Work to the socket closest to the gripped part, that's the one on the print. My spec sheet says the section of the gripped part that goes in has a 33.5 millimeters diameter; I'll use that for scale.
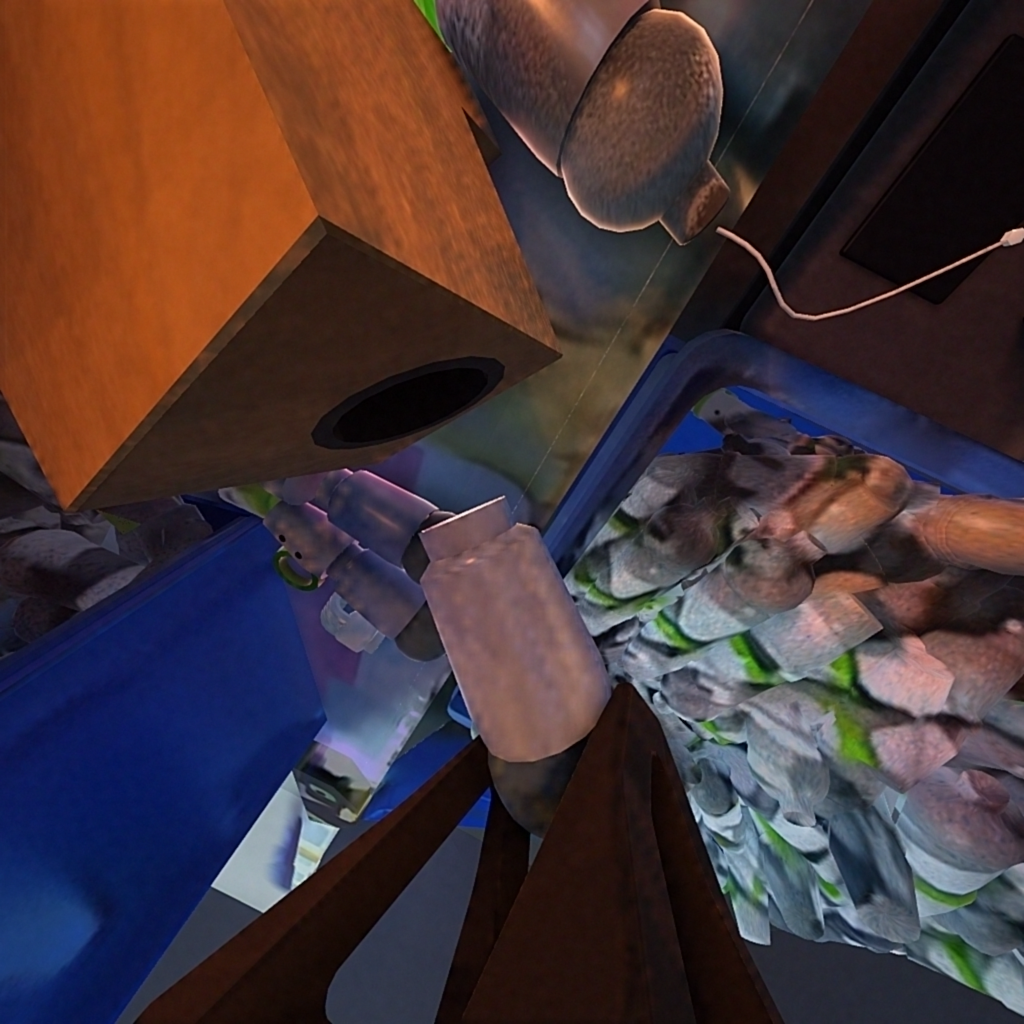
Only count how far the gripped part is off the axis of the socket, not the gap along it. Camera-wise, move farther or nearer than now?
Nearer
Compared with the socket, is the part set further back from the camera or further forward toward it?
Further back
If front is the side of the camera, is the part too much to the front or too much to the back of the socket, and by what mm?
Too much to the back, 7 mm.
